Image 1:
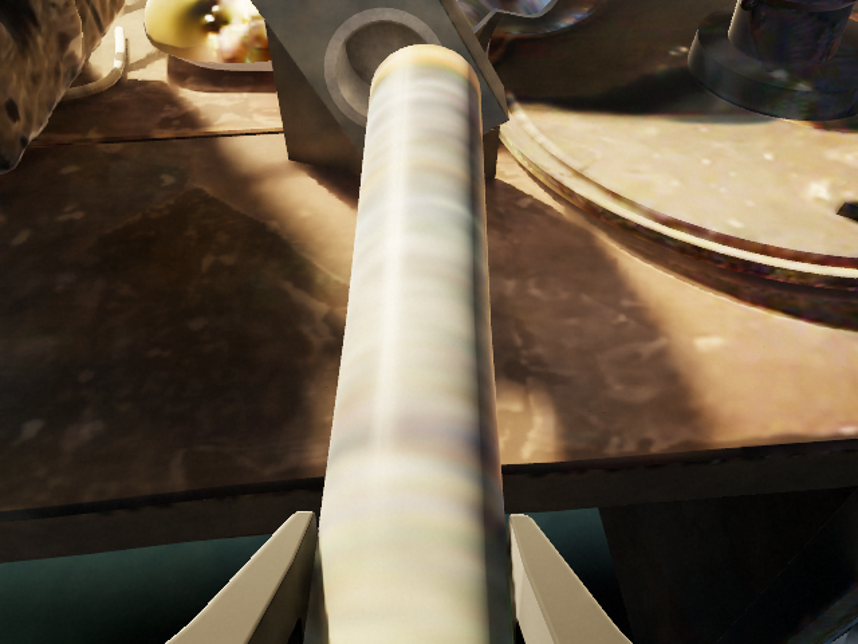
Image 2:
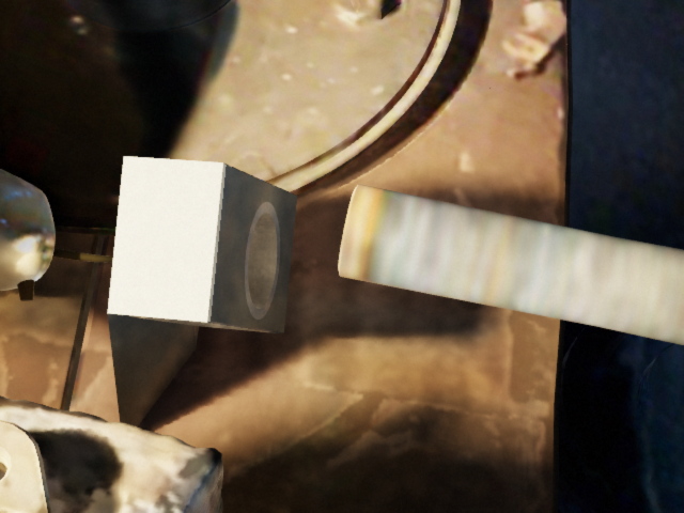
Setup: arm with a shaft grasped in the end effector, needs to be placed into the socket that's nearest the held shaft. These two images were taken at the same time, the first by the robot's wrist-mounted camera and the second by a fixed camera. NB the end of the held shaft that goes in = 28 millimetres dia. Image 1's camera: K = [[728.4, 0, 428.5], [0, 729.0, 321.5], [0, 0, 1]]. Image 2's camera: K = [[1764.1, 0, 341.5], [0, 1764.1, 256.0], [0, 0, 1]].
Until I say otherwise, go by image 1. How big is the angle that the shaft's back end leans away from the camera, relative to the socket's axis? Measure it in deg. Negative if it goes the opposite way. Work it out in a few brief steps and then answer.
If it were straight, the shaft would be seen about 20° from end-on
It's seen about 32° from end-on
Its back end leans 32 - 20 = 12° farther from the camera, so its leading end points closer to the camera
Answer: +12
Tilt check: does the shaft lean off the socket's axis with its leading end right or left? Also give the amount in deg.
left, 2°
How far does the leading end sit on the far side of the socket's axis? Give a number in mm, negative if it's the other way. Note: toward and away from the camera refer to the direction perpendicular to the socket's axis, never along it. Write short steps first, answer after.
Image 1: leading end at (425, 93), socket at (385, 73)
Image 2: leading end at (346, 229), socket at (263, 260)
Let g be the gap along the axis, d the offset away from image 1's camera, and s the offset to the right in image 1
s ≈ 11.3 mm
In image 1 it looks 2.6 mm out along the axis: 0.32 g + 0.94 d - 0.08 s = 2.6
In image 2 it looks 24.0 mm out along the axis: 0.96 g + 0.21 d + 0.2 s = 24.0
Solving: g = 23.6 mm, d = -4.3 mm
Answer: -4.3
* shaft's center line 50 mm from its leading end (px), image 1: (421, 225)
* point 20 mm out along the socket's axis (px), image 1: (380, 98)
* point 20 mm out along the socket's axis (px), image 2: (327, 265)
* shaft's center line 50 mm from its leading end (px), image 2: (512, 263)
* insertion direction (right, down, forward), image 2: [-0.97, -0.08, 0.25]
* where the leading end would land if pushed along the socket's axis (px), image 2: (270, 223)
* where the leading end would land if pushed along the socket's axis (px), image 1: (427, 64)
